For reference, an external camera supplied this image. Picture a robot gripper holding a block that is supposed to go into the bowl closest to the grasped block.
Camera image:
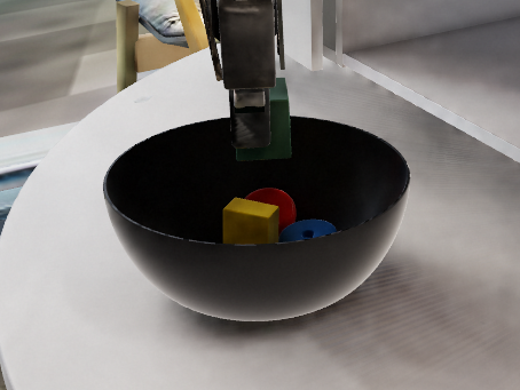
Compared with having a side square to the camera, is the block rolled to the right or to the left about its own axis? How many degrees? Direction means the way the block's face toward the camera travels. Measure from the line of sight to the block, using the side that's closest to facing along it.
1° right
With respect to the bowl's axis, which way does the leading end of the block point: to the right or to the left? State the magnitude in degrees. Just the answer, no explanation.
1° right
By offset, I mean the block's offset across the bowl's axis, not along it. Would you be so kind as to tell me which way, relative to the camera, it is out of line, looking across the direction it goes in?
Away from the camera
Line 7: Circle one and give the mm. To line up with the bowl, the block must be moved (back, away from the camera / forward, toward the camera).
Forward, toward the camera, 22.2 mm
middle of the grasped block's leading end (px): (262, 147)
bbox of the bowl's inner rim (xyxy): [106, 115, 406, 244]
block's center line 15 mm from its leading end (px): (261, 123)
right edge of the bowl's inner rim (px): (405, 167)
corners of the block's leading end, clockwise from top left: (235, 136), (287, 133), (291, 158), (236, 161)
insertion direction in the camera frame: [-0.01, 0.90, 0.43]
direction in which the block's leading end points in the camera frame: [0.00, 0.91, 0.42]
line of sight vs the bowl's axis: 65°
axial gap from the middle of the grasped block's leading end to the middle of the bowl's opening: 5.8 mm
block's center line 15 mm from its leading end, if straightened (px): (262, 123)
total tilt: 1°
